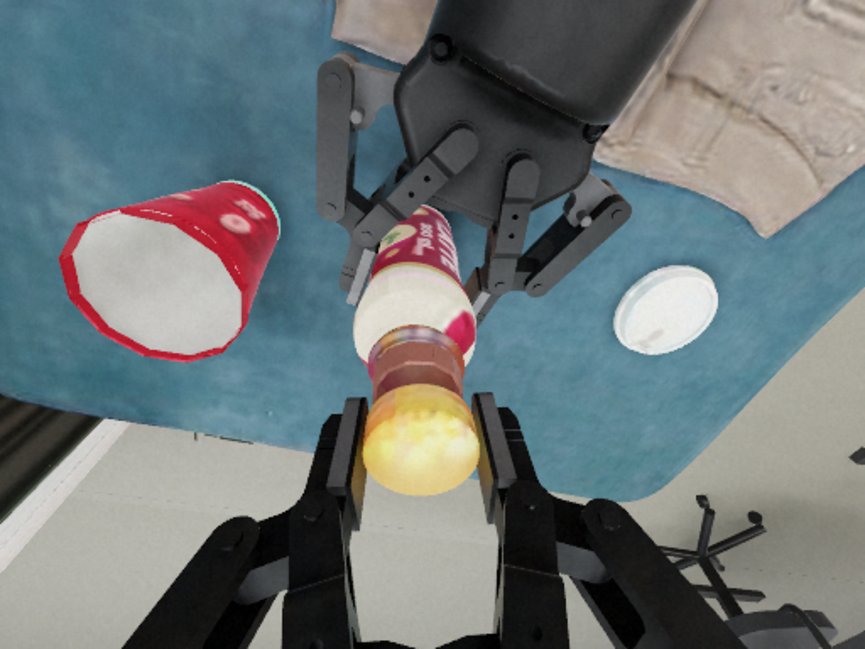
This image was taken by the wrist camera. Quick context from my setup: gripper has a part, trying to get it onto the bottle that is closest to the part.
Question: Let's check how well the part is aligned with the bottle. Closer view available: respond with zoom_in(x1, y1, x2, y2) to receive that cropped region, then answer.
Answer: zoom_in(340, 320, 510, 490)
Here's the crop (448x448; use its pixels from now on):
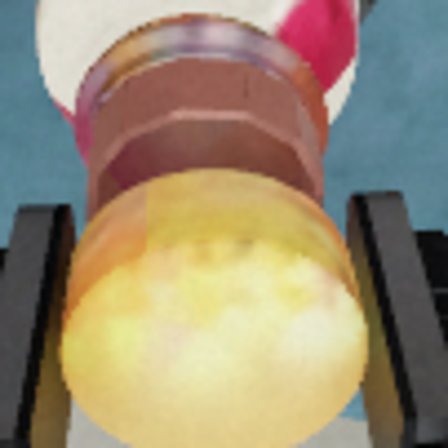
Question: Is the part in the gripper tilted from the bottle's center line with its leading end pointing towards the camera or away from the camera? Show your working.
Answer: If it were straight, the part would be seen about 47° from end-on
It's seen about 41° from end-on
Its back end leans 47 - 41 = 6° towards the camera, so its leading end points away from the camera
Answer: away
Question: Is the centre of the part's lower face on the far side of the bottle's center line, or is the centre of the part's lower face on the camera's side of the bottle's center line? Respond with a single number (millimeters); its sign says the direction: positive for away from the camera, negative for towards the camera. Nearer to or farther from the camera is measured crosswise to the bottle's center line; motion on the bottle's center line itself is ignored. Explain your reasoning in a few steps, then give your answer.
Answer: Leading end at (209, 276), bottle at (205, 204)
Gap along the axis ≈ 4.4 mm
Pushed straight on, it lands at (208, 253)
Its miss has a component of 49.1 px away from the camera
Scale that way ≈ 5.24 px/mm
Offset = 49.1 / 5.24 = 9.4 mm
Answer: 9.4
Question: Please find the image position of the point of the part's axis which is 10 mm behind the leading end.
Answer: (211, 328)
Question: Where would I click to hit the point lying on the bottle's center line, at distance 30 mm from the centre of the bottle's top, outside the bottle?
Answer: (213, 390)
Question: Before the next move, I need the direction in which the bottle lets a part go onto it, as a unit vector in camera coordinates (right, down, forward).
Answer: [-0.06, -0.53, 0.85]
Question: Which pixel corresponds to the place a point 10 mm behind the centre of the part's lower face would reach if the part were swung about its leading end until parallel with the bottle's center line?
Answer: (212, 334)
